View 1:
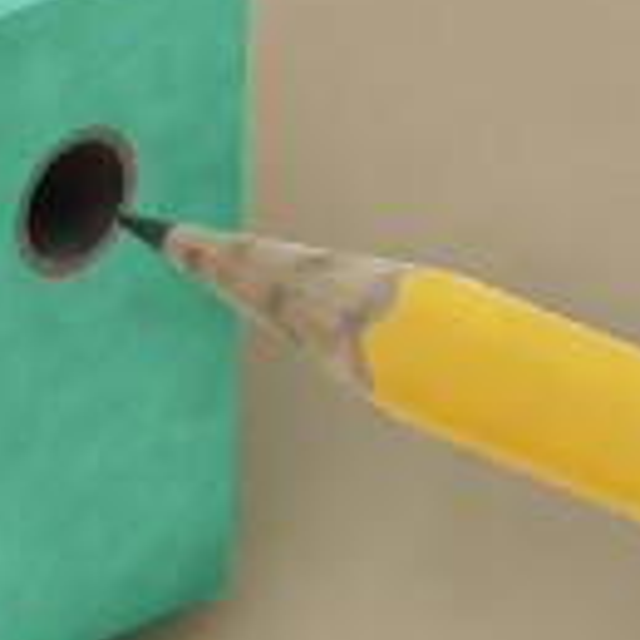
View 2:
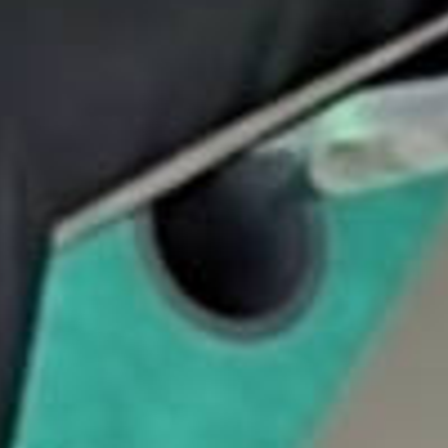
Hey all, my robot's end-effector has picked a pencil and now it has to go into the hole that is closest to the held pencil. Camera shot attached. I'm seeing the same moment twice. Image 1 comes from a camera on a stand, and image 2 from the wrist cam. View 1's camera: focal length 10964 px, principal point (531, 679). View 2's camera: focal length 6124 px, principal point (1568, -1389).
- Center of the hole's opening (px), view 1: (75, 202)
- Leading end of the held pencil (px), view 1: (120, 219)
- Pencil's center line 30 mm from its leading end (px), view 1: (574, 407)
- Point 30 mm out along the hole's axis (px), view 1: (512, 446)
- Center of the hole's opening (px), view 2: (231, 229)
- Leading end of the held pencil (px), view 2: (273, 201)
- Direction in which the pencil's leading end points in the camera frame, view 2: [-0.64, 0.45, 0.62]
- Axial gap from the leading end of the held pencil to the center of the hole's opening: 2.9 mm
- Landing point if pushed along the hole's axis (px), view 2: (223, 231)
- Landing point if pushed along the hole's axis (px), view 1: (78, 196)
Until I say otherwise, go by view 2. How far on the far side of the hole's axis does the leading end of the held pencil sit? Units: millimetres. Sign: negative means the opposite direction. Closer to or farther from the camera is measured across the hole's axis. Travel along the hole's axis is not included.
-0.3
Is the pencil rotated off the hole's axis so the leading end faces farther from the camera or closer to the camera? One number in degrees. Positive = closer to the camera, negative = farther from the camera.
-5
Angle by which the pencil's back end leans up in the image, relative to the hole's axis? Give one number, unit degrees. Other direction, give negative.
0
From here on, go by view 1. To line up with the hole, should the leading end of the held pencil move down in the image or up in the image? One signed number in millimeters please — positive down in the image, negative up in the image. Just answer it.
0.3
